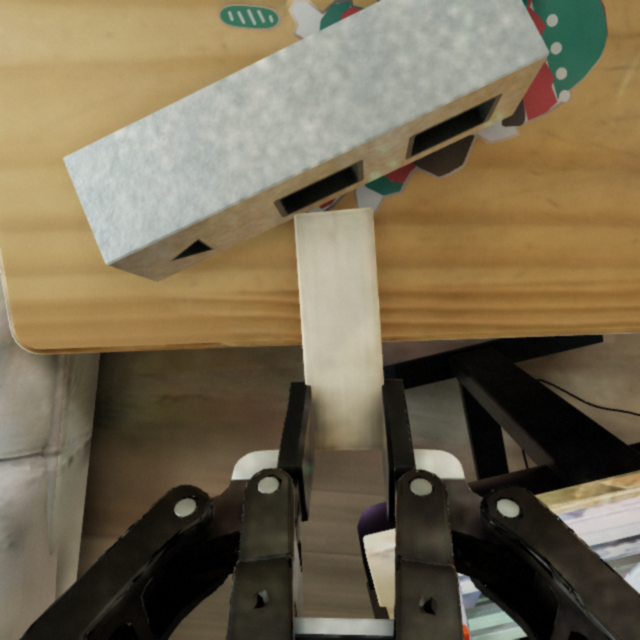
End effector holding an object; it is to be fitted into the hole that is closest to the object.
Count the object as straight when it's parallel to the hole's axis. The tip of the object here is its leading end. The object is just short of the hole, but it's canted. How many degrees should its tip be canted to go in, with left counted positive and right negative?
+21°
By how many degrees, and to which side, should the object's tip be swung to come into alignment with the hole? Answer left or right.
21 degrees, left
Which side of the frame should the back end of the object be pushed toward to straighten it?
Right
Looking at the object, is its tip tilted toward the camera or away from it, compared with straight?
toward
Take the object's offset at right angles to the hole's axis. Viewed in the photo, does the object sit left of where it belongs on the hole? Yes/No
No
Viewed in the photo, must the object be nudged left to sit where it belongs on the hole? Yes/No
Yes
